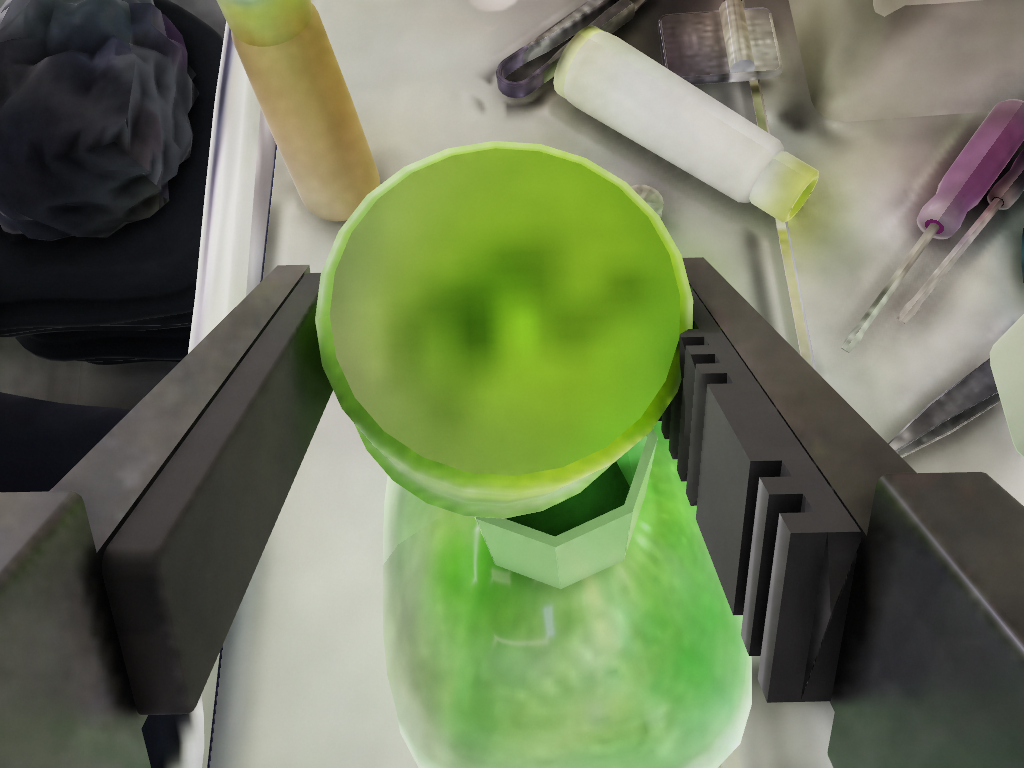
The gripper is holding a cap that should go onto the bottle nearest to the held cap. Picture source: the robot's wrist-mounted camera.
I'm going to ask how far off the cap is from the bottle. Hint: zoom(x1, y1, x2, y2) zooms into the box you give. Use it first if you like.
zoom(190, 80, 790, 680)
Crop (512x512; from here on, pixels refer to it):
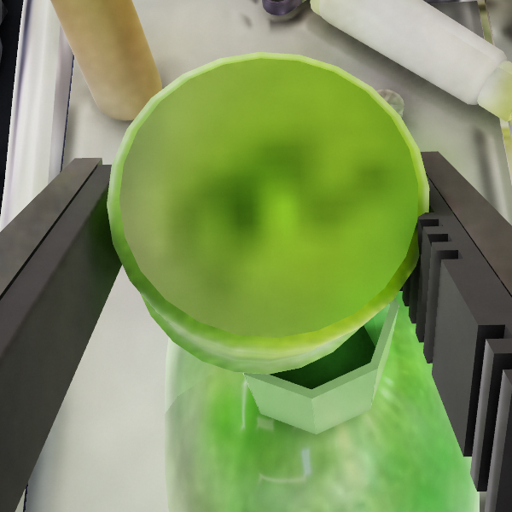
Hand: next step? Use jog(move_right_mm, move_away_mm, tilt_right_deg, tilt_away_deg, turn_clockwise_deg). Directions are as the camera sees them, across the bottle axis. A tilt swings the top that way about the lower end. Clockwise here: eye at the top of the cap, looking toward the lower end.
jog(6.3, -3.1, -2, 13, 0)
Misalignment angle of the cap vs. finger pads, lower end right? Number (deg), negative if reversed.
0
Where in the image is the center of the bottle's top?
(308, 308)
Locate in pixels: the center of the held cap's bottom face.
(259, 248)
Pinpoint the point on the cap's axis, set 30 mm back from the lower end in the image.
(253, 184)
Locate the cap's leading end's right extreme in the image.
(383, 231)
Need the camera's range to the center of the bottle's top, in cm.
12.4 cm
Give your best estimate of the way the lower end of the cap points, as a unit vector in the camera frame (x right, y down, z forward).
[0.00, 0.21, 0.98]
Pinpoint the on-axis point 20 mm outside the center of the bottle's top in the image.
(304, 260)
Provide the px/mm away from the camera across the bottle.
5.5
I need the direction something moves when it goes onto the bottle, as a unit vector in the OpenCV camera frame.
[0.07, 0.41, 0.91]
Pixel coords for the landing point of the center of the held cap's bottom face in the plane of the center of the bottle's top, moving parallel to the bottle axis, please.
(269, 297)
